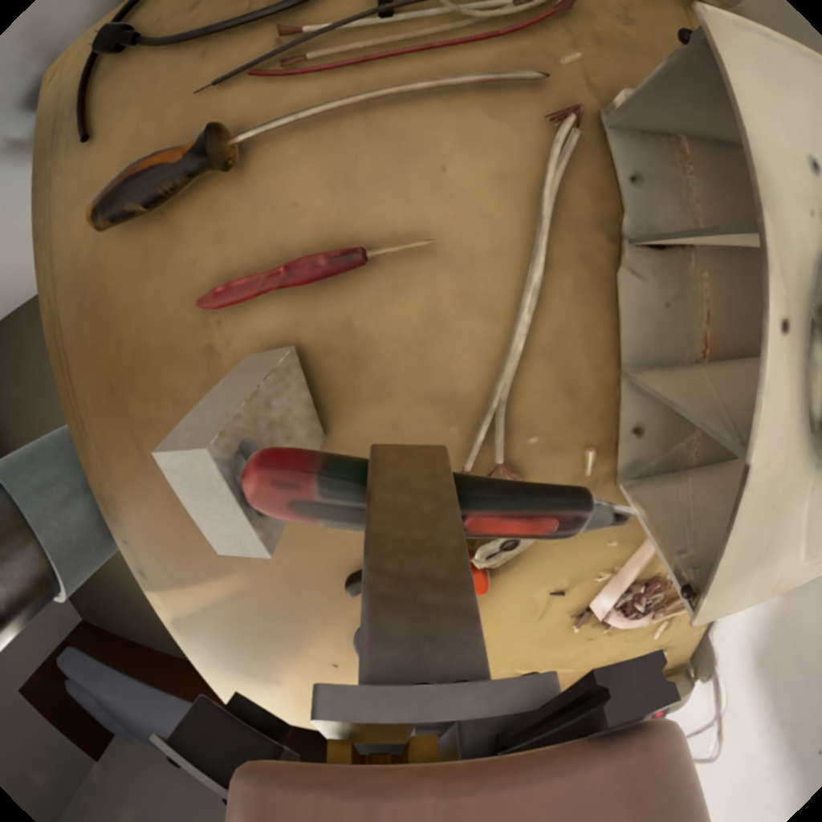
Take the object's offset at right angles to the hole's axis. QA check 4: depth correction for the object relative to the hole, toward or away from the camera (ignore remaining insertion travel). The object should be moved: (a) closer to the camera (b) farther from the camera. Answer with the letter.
b
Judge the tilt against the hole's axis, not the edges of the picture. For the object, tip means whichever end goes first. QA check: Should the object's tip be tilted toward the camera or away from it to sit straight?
The tip should be tilted 10° away from the camera.
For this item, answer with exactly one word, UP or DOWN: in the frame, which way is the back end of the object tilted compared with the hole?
DOWN
